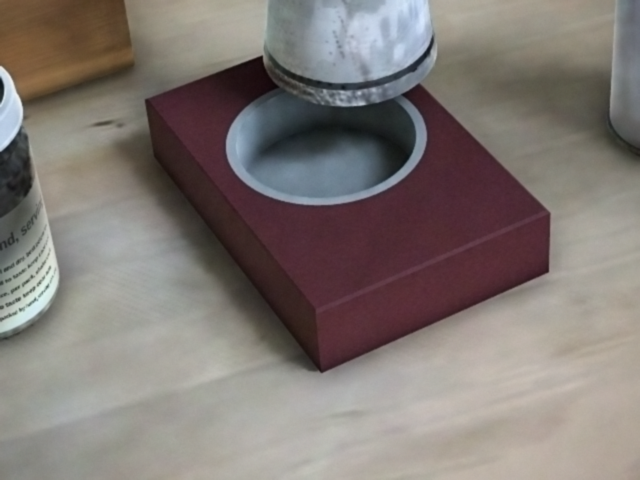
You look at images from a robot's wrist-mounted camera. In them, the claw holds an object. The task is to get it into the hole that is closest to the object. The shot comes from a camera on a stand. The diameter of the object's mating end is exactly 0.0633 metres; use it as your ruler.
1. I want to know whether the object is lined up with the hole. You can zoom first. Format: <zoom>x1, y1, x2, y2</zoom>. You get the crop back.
<zoom>180, 0, 520, 340</zoom>
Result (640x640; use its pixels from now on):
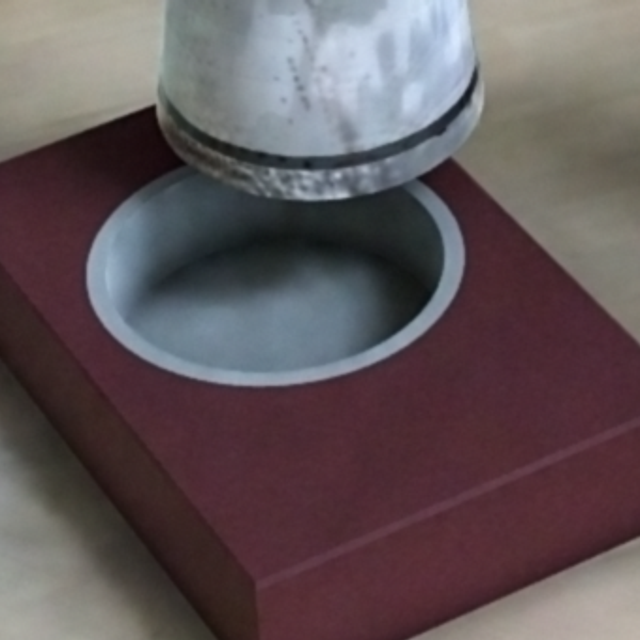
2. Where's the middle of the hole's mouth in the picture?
x=275, y=261
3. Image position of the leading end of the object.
x=320, y=98
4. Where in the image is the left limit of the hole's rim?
x=105, y=273
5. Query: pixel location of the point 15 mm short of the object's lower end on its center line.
x=316, y=36
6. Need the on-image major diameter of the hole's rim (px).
339 px
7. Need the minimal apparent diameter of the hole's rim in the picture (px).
213 px
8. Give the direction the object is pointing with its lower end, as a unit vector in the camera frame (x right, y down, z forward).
[0.06, 0.72, 0.69]
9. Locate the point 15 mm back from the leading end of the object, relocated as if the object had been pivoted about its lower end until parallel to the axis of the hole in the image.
x=315, y=35
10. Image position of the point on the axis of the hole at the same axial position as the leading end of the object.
x=270, y=205
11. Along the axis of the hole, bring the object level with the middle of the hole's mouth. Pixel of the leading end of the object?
x=323, y=153
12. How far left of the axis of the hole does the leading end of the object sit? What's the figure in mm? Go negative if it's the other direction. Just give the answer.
-11
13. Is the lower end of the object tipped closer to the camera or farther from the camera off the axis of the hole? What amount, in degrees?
Farther, 1 degree
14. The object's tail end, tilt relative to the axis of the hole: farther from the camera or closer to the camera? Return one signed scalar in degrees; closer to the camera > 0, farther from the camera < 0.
1
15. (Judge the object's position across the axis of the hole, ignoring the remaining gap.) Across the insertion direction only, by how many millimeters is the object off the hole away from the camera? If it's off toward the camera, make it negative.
+32 mm
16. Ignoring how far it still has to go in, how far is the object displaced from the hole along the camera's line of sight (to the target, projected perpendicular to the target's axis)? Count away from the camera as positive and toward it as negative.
+32 mm
